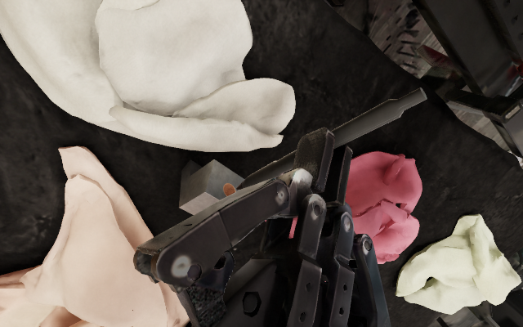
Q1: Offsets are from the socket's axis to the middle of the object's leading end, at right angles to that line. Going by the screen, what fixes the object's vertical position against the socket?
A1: Bring it higher
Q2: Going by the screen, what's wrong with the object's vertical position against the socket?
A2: It's low
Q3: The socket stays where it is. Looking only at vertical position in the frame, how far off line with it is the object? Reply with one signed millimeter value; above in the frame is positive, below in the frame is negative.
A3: -1.8 mm
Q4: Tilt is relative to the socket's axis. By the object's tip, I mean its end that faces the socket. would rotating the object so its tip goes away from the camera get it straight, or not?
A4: no
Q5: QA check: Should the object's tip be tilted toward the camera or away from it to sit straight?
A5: The tip should be tilted 8° toward the camera.
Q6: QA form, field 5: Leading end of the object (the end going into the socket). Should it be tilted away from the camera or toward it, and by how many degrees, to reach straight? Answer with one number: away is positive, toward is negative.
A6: -8°
